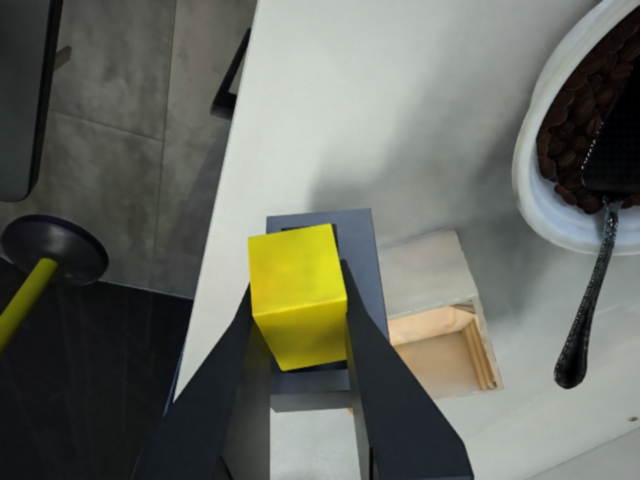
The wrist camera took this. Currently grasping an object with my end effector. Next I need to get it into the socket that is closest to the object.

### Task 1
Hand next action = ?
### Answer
Turn the object 6° clockwise, as seen from its rear end. Then guide it straight in.
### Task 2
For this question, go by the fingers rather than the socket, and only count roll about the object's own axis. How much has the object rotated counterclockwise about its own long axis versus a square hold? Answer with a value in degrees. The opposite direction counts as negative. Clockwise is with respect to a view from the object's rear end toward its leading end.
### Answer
7
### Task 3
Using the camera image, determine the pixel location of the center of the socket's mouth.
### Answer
(312, 337)
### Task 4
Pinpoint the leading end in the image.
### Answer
(310, 333)
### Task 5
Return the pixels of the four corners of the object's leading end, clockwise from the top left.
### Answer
(275, 309), (336, 298), (348, 359), (281, 371)
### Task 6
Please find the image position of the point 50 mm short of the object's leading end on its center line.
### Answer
(296, 281)
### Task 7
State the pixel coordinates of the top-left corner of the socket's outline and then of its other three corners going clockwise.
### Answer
(280, 309), (343, 304), (348, 369), (279, 373)
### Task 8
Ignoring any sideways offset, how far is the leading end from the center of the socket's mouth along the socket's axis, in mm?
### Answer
7 mm
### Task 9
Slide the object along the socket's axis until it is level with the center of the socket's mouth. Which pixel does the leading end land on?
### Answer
(311, 338)
